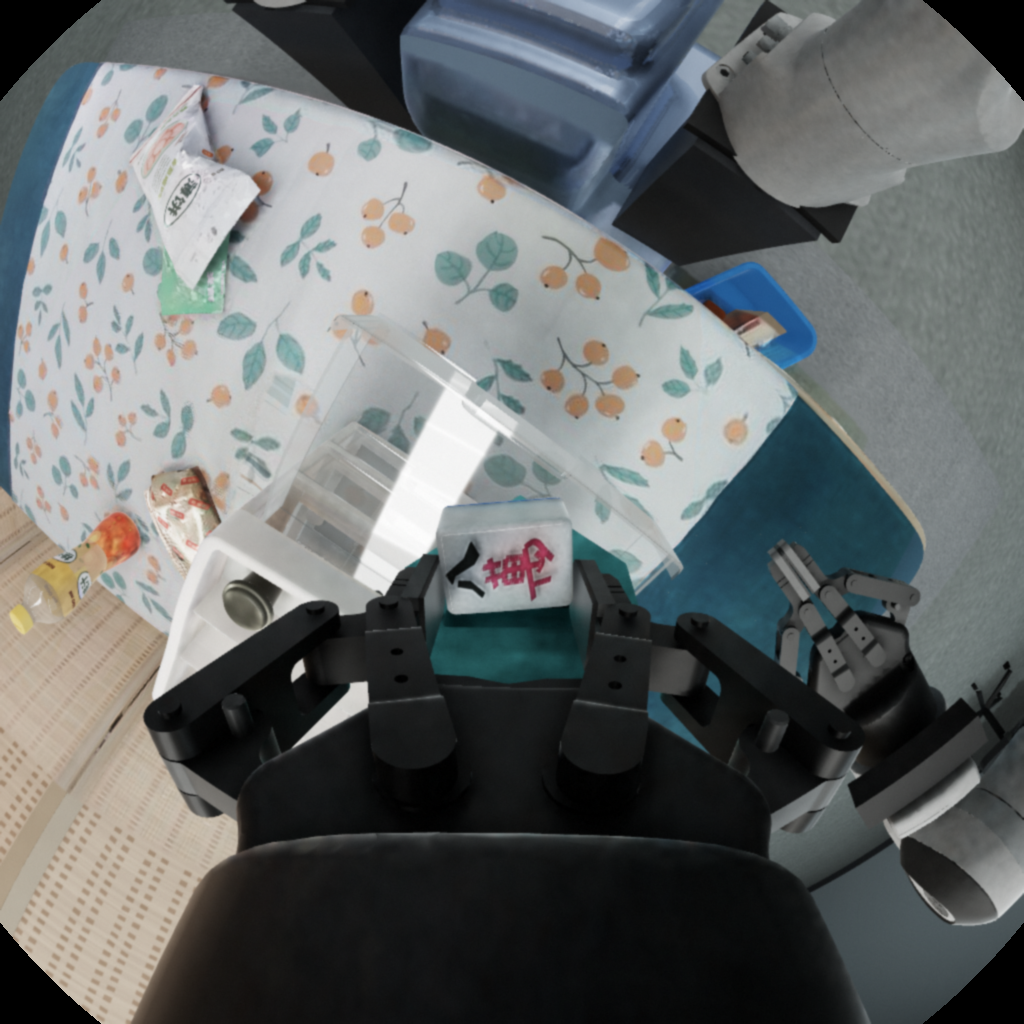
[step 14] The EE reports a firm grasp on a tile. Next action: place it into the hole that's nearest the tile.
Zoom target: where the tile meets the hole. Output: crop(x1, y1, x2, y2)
crop(400, 470, 670, 740)
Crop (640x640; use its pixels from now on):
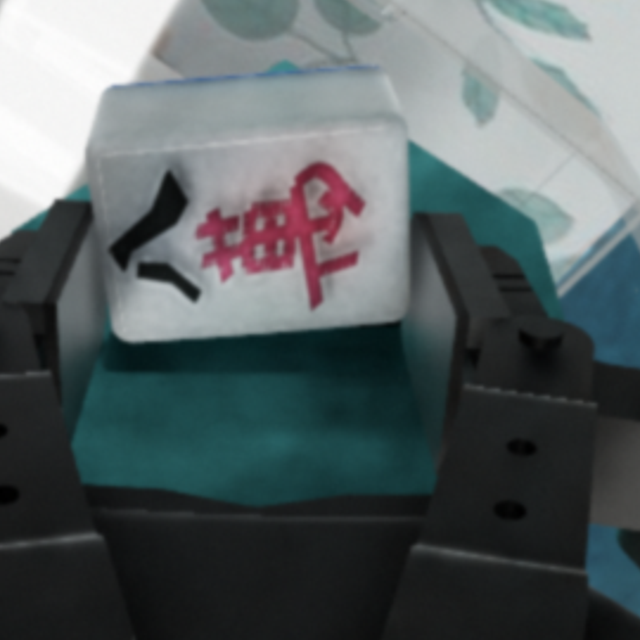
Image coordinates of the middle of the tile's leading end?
[260, 299]
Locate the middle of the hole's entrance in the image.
[260, 320]
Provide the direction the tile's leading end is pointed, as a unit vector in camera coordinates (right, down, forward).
[0.07, 0.92, 0.37]
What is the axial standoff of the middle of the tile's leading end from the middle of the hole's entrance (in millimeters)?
7.8
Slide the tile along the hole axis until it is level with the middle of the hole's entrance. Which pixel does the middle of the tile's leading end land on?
[262, 339]
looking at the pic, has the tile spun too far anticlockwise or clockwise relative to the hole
anticlockwise
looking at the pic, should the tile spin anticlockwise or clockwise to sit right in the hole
clockwise
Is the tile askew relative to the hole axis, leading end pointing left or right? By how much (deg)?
0.8 deg right
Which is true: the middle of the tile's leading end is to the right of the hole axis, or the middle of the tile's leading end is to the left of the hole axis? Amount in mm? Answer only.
0.2 mm right
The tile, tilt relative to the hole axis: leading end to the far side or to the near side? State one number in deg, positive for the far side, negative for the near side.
-3.7
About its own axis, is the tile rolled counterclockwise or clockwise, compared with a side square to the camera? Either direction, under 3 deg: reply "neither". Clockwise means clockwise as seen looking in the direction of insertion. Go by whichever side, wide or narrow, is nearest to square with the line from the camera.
neither
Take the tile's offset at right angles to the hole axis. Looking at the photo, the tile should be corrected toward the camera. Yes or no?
No
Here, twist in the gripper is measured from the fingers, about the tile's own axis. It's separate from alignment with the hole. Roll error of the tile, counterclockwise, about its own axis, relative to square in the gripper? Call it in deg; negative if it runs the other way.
2.2
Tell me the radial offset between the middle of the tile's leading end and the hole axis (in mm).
4.8
